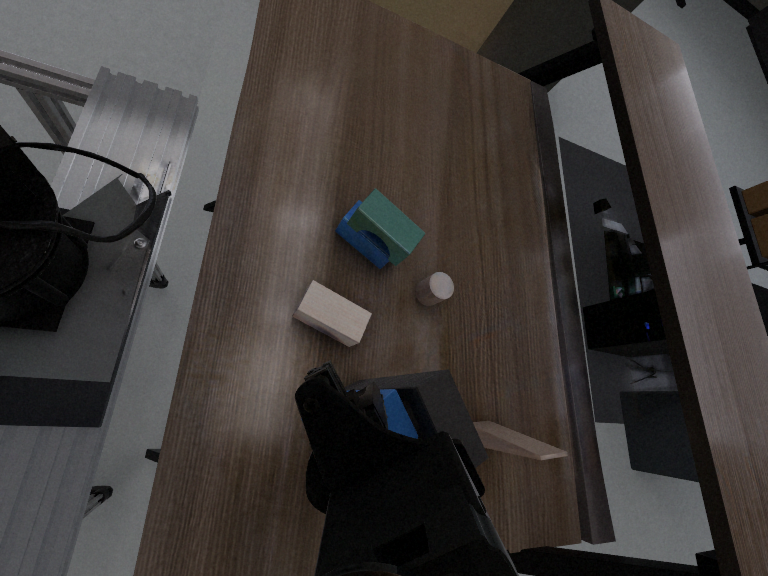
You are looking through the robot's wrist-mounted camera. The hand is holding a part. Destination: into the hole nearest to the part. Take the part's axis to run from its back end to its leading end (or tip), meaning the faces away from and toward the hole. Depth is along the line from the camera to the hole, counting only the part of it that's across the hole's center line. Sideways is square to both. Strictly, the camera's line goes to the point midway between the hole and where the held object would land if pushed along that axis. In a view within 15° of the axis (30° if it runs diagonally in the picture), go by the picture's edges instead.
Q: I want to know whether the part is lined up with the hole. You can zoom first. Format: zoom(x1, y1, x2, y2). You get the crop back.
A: zoom(280, 370, 460, 550)
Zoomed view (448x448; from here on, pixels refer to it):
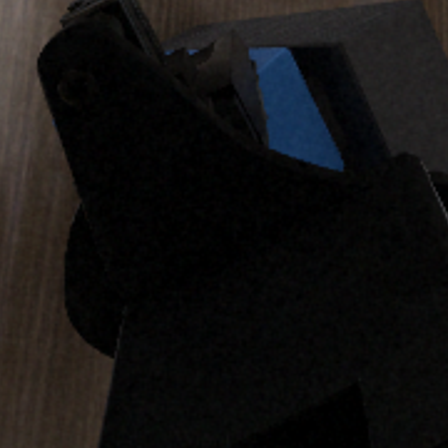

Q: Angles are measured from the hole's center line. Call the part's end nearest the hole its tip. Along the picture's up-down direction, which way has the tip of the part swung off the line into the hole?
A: Upward

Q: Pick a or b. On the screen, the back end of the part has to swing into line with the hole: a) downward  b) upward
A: b

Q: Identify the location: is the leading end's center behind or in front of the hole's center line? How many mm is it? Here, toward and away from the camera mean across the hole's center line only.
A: 10 mm in front

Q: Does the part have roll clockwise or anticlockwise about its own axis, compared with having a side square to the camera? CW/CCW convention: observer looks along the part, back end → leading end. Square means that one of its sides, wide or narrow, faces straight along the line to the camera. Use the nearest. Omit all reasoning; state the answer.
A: clockwise

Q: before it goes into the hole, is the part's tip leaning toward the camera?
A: no

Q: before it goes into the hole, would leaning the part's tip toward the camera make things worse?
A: no

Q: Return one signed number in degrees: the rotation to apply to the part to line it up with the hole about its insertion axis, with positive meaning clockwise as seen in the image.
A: -7

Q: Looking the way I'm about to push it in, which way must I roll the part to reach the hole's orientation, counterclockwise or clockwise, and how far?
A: Counterclockwise, 7°.

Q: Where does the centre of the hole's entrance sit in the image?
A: [287, 136]

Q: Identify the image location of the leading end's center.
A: [233, 102]

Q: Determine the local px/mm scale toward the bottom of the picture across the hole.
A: 4.3

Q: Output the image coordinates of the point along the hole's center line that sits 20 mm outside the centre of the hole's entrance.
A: [219, 178]

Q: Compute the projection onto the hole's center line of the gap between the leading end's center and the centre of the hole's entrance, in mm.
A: 12
